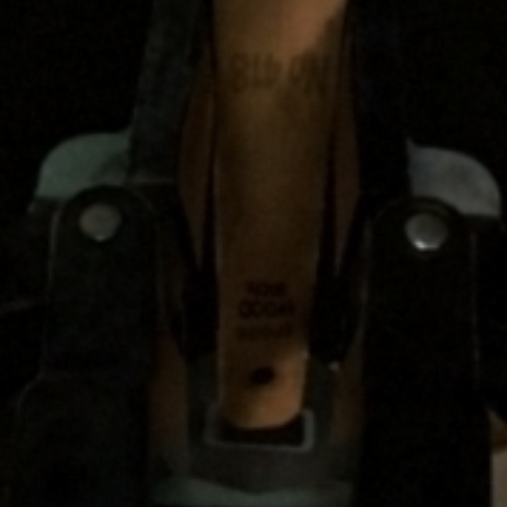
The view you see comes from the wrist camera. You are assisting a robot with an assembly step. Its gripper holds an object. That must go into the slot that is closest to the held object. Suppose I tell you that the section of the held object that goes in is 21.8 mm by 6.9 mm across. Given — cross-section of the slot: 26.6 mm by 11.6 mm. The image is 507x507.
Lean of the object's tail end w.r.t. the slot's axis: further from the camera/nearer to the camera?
further
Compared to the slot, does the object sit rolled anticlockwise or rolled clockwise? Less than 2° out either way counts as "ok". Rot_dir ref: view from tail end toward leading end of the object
anticlockwise
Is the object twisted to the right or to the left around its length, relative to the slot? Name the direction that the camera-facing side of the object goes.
right
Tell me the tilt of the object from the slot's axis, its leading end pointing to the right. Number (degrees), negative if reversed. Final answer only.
-1
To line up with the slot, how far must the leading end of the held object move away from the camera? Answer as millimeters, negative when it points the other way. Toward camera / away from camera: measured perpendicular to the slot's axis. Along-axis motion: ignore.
0.0
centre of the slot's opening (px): (259, 426)
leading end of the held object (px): (259, 420)
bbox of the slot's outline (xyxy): [210, 405, 306, 448]
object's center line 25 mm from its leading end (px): (262, 355)
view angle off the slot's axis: 28°
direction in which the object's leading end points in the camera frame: [-0.05, 0.72, 0.69]
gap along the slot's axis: 3.5 mm
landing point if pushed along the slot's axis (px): (259, 426)
